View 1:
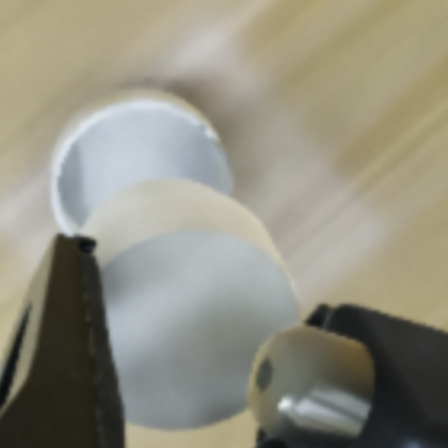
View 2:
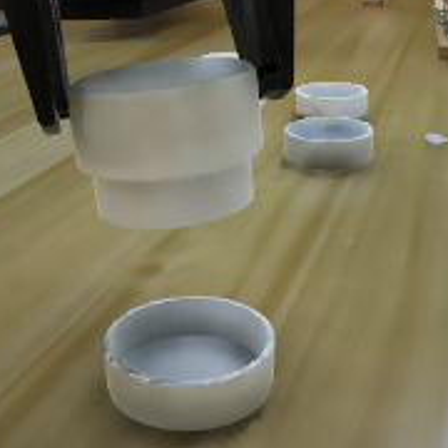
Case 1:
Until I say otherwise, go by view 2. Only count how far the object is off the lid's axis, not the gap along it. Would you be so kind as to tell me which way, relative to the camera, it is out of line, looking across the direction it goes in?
Away from the camera
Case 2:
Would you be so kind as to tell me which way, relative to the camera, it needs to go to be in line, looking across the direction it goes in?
Toward the camera
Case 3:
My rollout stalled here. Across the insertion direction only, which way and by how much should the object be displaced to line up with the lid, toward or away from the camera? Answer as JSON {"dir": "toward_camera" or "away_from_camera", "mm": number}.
{"dir": "toward_camera", "mm": 2}
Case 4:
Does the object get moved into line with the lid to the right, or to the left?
right
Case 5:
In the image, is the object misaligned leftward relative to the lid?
Yes
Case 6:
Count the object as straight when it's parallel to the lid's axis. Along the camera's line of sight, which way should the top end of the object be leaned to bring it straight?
Toward the camera
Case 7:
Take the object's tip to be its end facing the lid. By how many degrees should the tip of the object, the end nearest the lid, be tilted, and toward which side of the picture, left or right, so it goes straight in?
3° to the left
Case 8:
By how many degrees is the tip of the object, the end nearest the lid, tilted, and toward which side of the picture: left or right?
3° to the right
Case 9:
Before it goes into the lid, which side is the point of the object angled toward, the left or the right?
It's angled toward the right.
